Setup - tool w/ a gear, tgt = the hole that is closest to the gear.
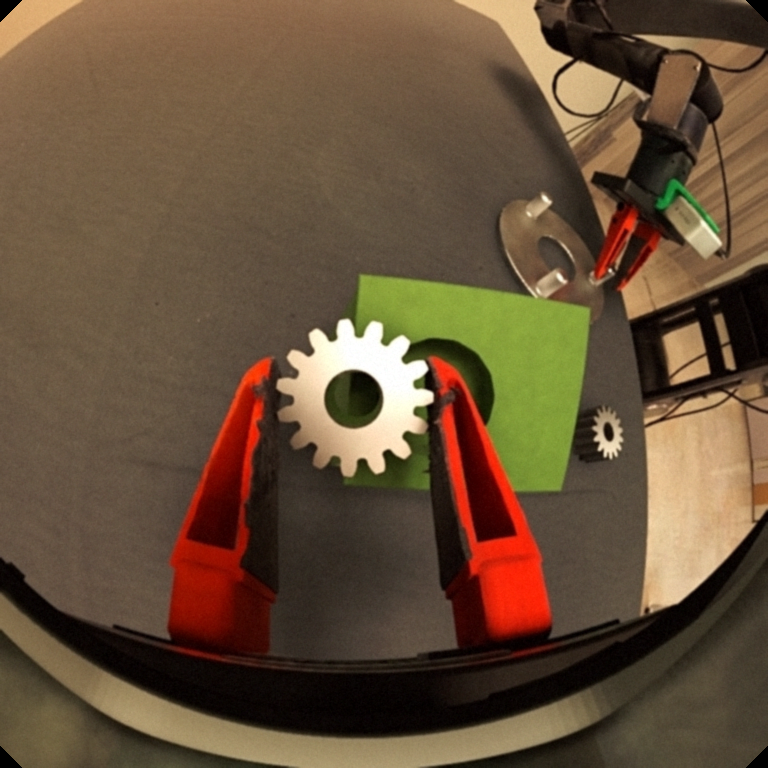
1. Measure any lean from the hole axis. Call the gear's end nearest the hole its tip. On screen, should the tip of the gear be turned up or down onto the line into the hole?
up

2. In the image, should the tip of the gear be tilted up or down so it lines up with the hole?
up

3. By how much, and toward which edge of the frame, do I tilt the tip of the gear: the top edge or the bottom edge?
7° toward the top edge

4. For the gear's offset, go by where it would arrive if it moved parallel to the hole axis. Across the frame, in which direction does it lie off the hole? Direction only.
left

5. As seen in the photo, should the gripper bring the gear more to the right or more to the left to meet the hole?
It should bring it more to the right.

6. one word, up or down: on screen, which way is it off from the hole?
up

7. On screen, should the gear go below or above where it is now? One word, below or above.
below
